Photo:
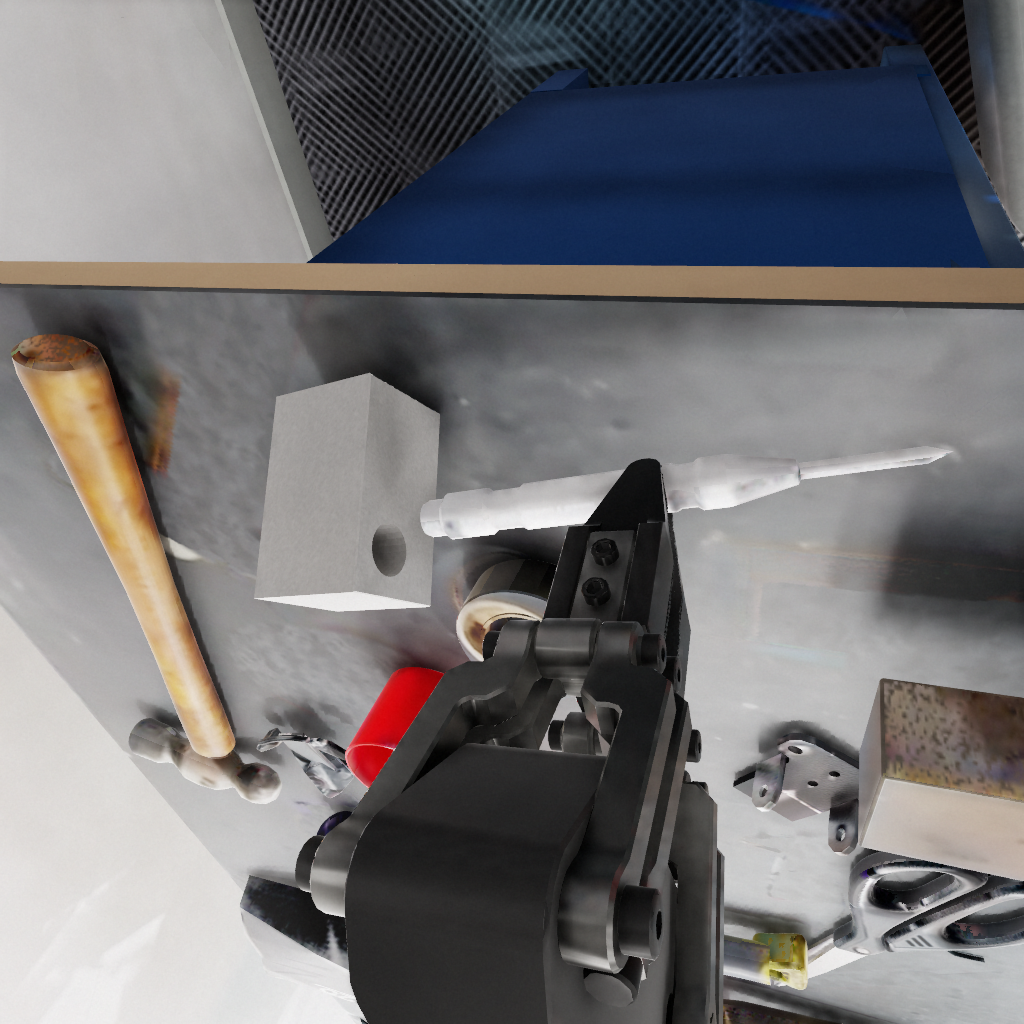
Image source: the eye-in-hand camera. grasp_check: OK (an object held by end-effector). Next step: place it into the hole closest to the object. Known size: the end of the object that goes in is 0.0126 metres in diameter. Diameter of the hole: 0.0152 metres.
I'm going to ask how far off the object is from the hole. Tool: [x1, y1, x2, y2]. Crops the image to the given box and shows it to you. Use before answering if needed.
[320, 390, 610, 680]
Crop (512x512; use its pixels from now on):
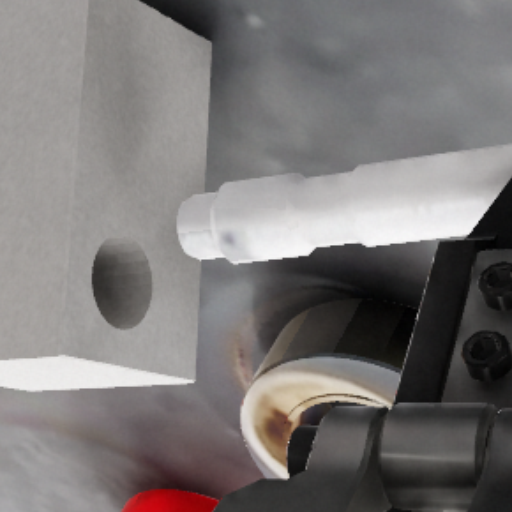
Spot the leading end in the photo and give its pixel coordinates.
[187, 228]
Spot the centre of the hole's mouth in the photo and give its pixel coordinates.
[123, 281]
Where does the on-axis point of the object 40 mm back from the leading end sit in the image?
[433, 196]
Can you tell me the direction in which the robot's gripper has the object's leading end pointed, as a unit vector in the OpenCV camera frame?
[-0.94, 0.12, 0.33]
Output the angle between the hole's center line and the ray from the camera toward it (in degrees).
51 degrees
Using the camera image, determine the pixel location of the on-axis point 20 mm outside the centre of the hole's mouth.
[226, 271]
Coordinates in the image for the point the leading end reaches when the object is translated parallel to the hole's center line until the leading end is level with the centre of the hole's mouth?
[130, 235]
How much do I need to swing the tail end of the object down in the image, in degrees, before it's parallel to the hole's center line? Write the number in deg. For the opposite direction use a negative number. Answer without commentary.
+1
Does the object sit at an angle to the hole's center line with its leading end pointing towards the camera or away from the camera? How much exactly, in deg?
towards, 10 degrees
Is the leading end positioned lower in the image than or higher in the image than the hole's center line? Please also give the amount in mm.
higher, 7.2 mm
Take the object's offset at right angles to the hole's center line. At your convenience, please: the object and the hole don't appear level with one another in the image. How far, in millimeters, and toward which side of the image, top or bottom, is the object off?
Toward the top, 7.2 mm
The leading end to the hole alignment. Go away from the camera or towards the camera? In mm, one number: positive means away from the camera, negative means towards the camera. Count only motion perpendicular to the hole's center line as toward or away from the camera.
-3.0
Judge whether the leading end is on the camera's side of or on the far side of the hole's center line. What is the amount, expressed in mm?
far side, 3.0 mm
